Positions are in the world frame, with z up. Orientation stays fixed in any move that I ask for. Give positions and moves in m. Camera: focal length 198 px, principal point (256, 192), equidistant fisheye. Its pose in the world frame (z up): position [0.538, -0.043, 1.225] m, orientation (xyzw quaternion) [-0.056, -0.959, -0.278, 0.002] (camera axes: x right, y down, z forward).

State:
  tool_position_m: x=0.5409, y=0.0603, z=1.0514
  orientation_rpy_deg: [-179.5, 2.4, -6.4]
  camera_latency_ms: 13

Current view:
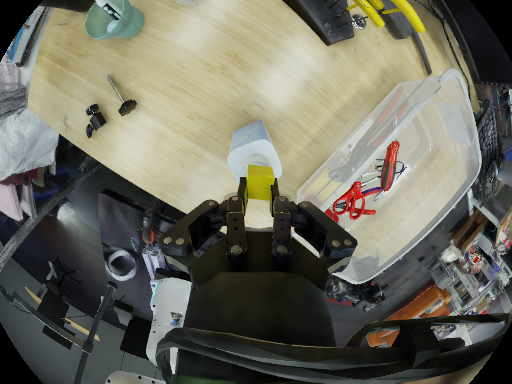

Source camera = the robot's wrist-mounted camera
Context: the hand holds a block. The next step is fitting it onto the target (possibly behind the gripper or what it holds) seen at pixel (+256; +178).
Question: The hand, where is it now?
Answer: x=0.5409, y=0.0603, z=1.0514

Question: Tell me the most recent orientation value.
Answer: [-179.5, 2.4, -6.4]

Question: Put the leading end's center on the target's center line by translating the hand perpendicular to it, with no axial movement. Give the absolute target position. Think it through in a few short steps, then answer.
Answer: Now at x=0.5409, y=0.0603, z=1.0514
Move by x=0.0021, y=0.0037, z=0.0000
x: 0.5409 + 0.0021 = 0.5430
y: 0.0603 + 0.0037 = 0.0640
z: 1.0514 + 0.0000 = 1.0514
So: x=0.5430, y=0.0640, z=1.0514
